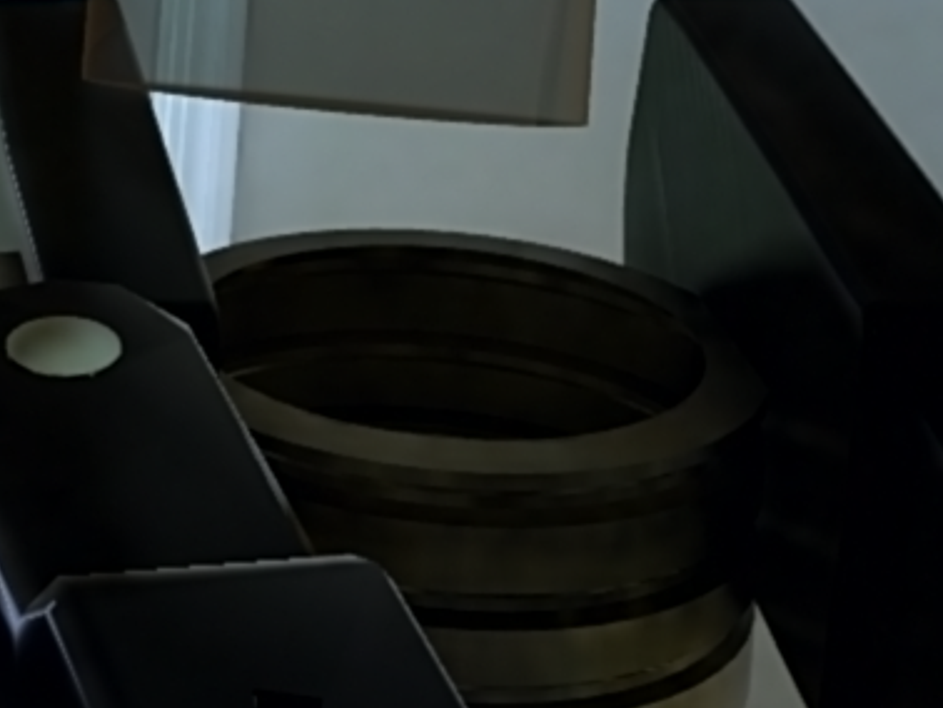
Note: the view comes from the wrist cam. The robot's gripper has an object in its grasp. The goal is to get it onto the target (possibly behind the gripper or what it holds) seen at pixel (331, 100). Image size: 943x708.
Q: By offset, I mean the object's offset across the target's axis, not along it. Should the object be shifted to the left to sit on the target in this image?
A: Yes
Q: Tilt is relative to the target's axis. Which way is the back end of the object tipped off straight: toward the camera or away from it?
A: The back end is tipped away from the camera.
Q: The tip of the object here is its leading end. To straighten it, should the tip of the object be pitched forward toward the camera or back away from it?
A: The tip should be pitched back away from the camera.
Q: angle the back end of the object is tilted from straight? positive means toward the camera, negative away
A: -15.2°
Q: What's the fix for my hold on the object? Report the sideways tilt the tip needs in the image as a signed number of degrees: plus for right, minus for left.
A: 1.5°
